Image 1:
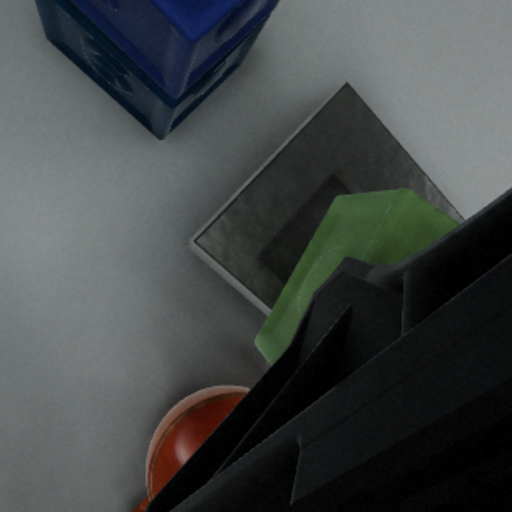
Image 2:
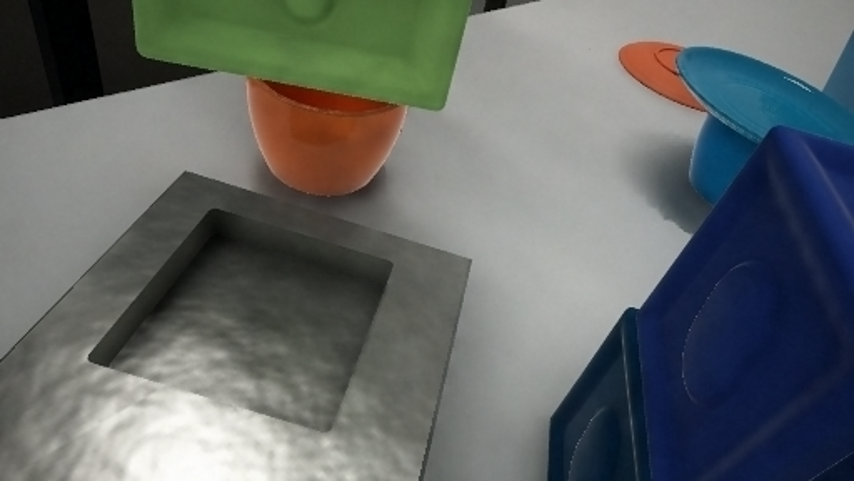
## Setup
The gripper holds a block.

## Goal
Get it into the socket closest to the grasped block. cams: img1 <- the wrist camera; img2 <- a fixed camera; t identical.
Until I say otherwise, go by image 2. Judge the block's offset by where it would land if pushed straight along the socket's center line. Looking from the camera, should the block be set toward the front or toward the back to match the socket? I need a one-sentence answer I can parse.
It should be set toward the front.
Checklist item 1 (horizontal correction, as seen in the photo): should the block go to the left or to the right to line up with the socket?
Left
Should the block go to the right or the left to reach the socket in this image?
The left
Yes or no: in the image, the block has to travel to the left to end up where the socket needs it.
Yes
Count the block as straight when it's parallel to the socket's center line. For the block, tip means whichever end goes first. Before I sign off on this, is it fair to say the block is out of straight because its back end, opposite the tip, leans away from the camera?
Yes
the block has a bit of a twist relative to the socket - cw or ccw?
ccw
